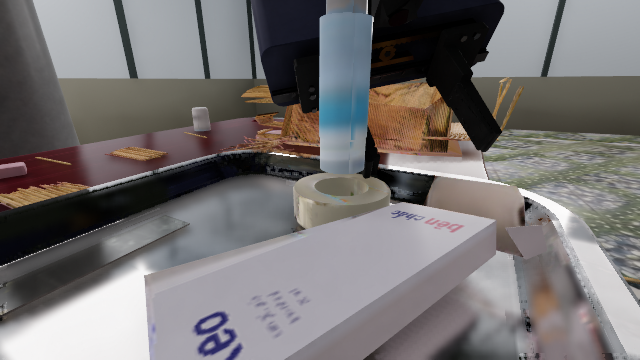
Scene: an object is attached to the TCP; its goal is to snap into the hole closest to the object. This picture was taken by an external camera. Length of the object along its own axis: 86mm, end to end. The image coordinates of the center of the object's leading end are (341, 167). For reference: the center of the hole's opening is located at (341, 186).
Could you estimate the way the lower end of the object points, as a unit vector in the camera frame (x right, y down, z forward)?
[0.00, 0.94, 0.33]

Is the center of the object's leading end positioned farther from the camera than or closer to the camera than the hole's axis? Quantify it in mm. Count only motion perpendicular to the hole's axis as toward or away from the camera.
Closer, 5.1 mm

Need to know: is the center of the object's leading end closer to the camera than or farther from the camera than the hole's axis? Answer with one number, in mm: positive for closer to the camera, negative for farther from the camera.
5.1

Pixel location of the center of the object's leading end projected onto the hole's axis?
(341, 164)

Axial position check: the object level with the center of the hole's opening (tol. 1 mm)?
No

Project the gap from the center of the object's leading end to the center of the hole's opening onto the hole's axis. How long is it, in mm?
11.6 mm

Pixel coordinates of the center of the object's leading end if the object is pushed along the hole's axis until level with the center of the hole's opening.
(341, 189)

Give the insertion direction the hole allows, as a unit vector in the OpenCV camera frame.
[0.00, 0.94, 0.34]
